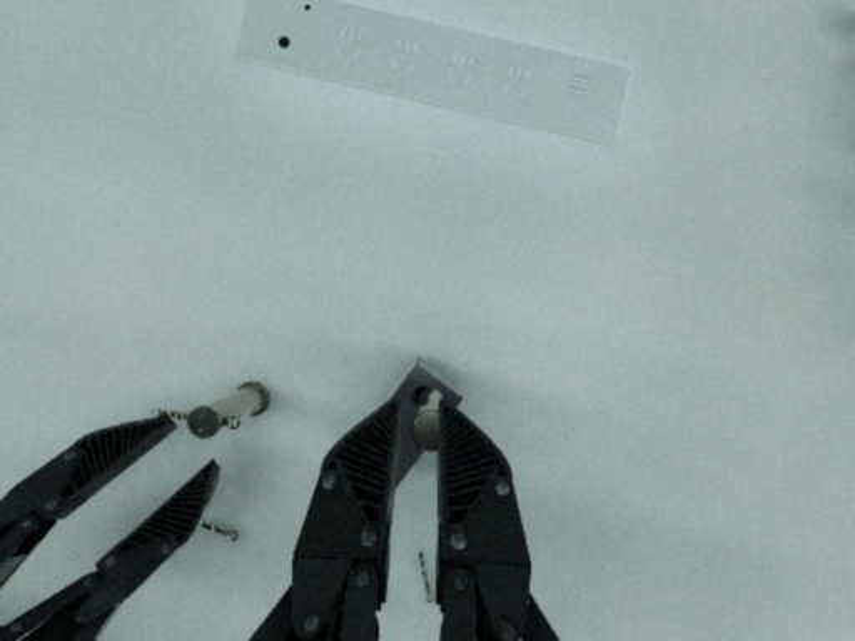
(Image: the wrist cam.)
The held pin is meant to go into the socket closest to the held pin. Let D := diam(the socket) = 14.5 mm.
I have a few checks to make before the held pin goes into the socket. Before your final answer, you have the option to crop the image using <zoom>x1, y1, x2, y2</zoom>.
<zoom>320, 330, 490, 500</zoom>
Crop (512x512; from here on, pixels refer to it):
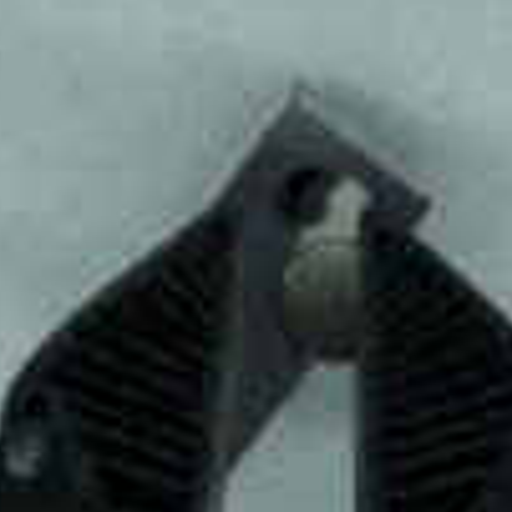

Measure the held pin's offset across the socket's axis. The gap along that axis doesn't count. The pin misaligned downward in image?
No

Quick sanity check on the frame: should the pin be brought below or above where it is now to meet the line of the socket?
Below

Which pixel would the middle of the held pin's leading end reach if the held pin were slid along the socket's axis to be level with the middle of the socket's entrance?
(335, 190)

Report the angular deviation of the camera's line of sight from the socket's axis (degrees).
13°

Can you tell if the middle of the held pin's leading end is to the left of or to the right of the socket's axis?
right

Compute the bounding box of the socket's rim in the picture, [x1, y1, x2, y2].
[278, 167, 347, 235]

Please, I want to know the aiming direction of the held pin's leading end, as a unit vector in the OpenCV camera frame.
[0.00, -0.01, 1.00]

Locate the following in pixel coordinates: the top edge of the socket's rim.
(312, 167)

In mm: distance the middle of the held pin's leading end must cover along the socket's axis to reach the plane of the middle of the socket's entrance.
Hard to tell from nearly end-on: about 6 to 32 mm. A side view would help.

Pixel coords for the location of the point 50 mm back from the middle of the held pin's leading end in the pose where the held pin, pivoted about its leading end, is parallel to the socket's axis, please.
(337, 279)

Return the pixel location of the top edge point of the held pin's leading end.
(335, 171)

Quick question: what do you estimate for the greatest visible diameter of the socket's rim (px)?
69 px

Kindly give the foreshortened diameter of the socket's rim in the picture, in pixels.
68 px

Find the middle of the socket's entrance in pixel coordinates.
(312, 201)

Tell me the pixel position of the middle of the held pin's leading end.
(335, 205)

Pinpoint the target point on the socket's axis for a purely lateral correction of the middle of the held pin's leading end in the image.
(311, 217)
